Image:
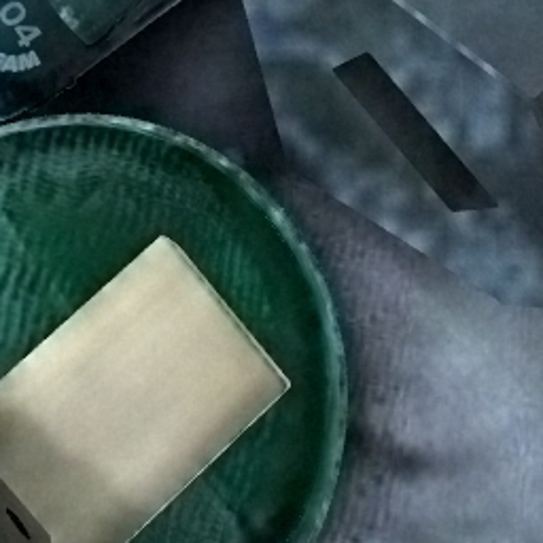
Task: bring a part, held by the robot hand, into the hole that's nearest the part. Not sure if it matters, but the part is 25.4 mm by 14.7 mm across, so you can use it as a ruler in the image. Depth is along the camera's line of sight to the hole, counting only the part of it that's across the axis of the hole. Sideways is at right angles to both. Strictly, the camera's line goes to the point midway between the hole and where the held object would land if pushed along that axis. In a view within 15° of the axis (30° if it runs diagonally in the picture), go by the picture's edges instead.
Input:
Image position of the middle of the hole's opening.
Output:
(411, 134)

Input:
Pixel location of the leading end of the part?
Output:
(228, 310)

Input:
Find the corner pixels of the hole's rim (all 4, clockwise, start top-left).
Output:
(330, 69), (368, 51), (500, 207), (452, 212)

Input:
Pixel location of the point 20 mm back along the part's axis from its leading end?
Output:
(115, 415)

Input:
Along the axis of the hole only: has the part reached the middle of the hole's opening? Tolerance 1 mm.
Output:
No

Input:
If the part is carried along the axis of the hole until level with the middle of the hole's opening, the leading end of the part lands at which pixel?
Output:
(391, 149)

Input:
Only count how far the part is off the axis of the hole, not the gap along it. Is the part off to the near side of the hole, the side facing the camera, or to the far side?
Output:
far

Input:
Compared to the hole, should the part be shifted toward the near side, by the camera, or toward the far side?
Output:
Toward the near side, 10.5 mm.

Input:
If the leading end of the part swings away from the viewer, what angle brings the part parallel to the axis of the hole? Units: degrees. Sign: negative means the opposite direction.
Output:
+11

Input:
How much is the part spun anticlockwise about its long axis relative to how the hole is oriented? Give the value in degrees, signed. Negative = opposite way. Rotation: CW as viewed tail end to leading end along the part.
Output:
+15

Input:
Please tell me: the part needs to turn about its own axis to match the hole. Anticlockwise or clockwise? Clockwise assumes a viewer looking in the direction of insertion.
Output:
Clockwise
